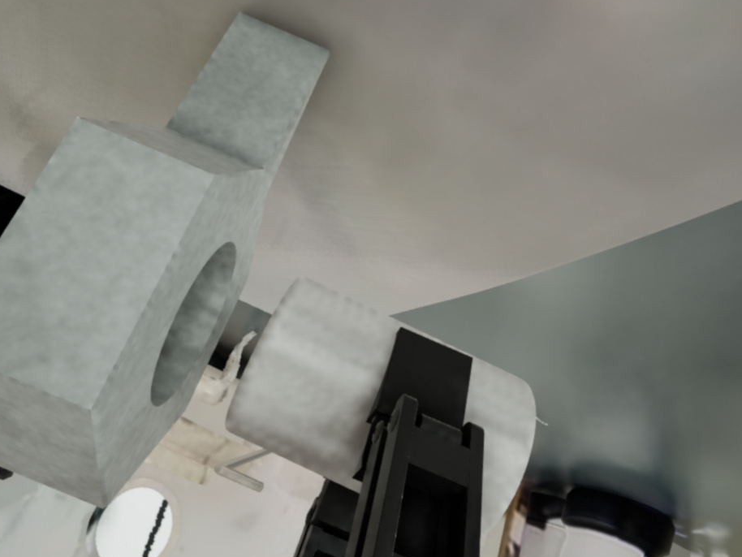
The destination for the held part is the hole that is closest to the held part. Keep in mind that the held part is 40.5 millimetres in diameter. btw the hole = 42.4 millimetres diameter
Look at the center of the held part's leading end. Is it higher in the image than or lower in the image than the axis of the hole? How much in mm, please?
0.1 mm higher

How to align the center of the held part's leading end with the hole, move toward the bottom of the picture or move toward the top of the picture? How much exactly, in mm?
0.1 mm down

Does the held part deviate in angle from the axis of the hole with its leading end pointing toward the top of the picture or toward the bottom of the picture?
up

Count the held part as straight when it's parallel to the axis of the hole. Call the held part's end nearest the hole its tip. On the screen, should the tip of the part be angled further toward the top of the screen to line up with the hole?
No
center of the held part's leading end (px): (263, 349)
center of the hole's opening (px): (197, 322)
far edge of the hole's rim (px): (212, 329)
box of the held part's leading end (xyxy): [222, 274, 299, 428]
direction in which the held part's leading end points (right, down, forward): [-0.90, -0.43, 0.00]
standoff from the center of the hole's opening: 17.1 mm
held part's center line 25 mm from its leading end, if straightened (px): (358, 389)
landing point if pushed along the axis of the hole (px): (197, 322)
